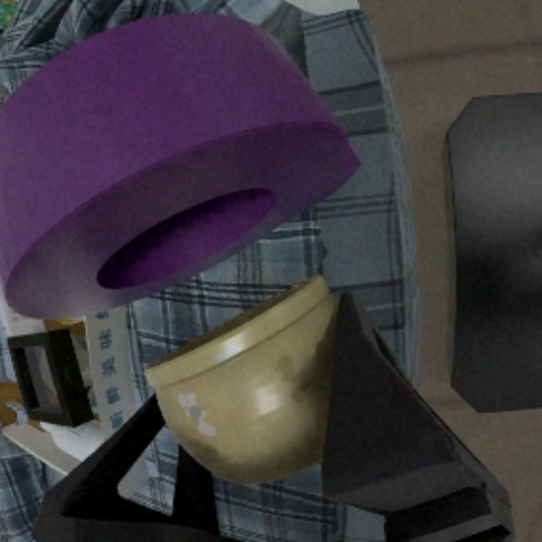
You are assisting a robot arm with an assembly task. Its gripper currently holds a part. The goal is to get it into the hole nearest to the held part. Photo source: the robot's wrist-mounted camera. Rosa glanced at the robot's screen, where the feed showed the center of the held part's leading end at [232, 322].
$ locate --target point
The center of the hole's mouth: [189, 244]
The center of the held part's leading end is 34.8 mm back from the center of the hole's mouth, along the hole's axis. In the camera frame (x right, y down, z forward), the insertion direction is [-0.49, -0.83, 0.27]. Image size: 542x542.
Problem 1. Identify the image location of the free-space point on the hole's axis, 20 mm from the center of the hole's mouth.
[212, 289]

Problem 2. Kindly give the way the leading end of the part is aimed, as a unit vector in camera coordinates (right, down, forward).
[-0.49, -0.85, 0.20]

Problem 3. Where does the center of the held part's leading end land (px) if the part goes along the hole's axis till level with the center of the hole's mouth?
[187, 237]

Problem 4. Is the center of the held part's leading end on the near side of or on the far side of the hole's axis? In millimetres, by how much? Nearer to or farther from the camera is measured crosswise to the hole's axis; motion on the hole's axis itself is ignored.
Can't tell exactly from this view: probably between 12 mm to the near side and 1 mm to the far side. I'd look again from closer, or from another side.

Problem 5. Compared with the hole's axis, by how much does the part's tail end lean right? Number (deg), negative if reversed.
0.7

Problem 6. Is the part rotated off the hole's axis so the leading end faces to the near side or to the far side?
Near side

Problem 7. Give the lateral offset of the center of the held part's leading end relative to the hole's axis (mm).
10 mm
